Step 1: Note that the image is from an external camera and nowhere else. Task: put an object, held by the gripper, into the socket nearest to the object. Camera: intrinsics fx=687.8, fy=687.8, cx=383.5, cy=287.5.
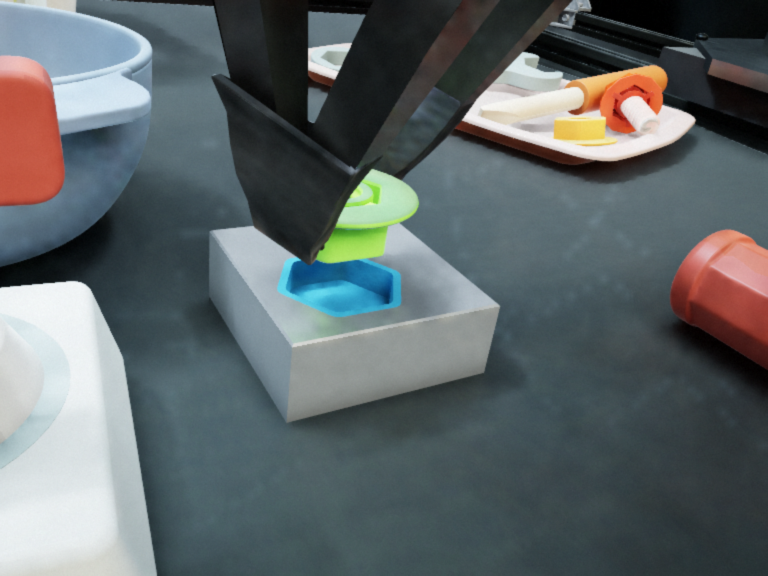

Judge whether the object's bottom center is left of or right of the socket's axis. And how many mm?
left, 3.2 mm
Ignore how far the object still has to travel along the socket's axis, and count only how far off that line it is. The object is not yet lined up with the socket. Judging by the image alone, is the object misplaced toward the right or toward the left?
Toward the left
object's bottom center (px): [331, 237]
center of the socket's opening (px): [341, 281]
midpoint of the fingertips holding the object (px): [338, 221]
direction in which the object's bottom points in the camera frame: [-0.12, 0.87, 0.47]
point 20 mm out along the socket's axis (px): [349, 203]
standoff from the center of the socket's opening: 11.4 mm
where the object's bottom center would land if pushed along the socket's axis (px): [327, 281]
